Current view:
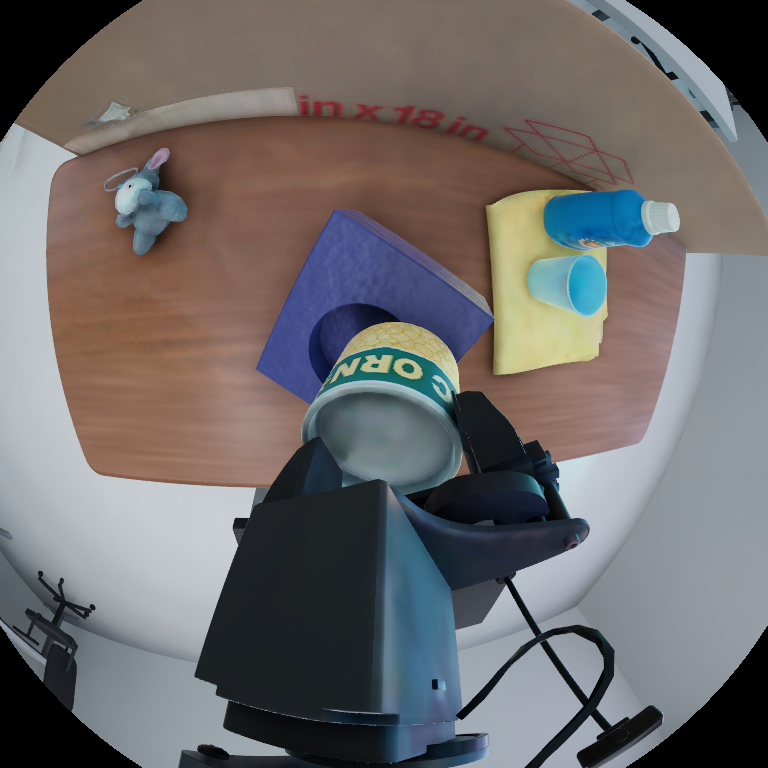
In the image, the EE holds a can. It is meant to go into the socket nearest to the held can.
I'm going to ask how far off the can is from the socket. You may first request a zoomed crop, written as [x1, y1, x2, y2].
[220, 190, 570, 540]
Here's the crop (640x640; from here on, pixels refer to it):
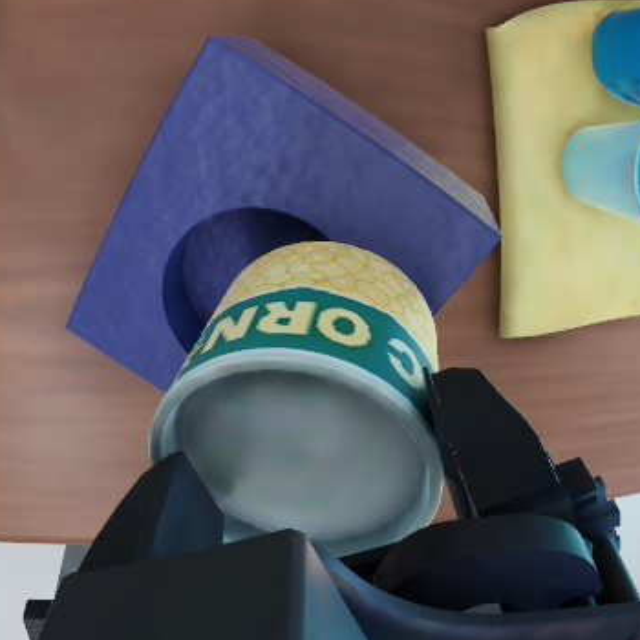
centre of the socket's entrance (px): (257, 306)
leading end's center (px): (325, 342)
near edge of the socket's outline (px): (290, 214)
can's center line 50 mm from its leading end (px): (297, 459)
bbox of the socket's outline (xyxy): [162, 207, 361, 391]
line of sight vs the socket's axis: 30 degrees
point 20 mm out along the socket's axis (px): (242, 336)
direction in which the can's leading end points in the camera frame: [0.16, -0.54, 0.83]
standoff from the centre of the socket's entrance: 16.4 mm
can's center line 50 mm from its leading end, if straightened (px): (296, 454)
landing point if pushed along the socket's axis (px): (332, 317)
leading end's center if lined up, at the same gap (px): (245, 330)
